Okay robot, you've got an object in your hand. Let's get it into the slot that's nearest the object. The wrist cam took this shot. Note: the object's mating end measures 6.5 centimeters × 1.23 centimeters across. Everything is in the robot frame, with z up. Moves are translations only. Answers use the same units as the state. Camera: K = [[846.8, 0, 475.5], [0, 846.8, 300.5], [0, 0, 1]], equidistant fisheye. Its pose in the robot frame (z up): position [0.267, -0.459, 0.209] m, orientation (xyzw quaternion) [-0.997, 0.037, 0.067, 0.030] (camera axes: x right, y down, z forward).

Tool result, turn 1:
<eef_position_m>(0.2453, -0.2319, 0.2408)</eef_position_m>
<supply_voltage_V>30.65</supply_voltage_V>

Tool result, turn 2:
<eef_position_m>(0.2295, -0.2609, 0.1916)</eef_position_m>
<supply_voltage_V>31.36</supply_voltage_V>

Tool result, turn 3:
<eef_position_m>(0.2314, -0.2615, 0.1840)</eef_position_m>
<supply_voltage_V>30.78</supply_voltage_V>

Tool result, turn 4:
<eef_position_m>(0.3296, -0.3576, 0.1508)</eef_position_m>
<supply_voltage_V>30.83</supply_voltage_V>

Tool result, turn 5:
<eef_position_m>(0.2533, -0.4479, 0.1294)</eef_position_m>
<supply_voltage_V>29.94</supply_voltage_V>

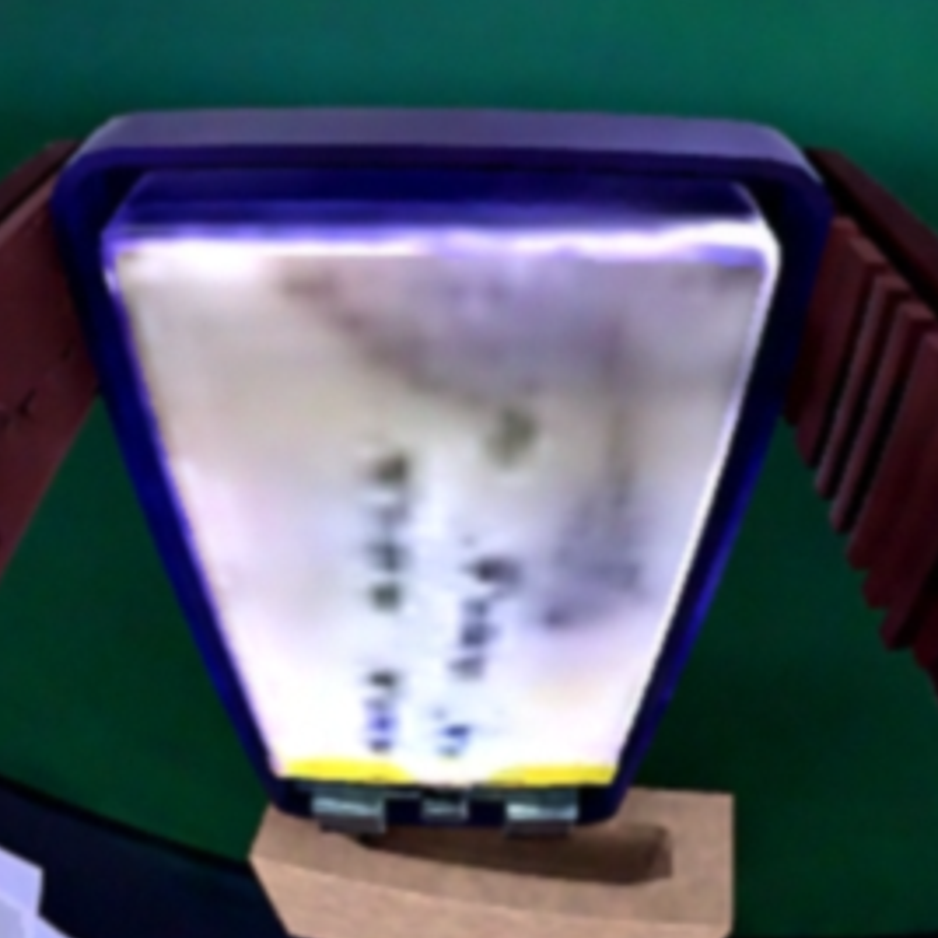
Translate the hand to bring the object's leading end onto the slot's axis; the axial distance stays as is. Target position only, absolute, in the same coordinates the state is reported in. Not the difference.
(0.2648, -0.4517, 0.1321)
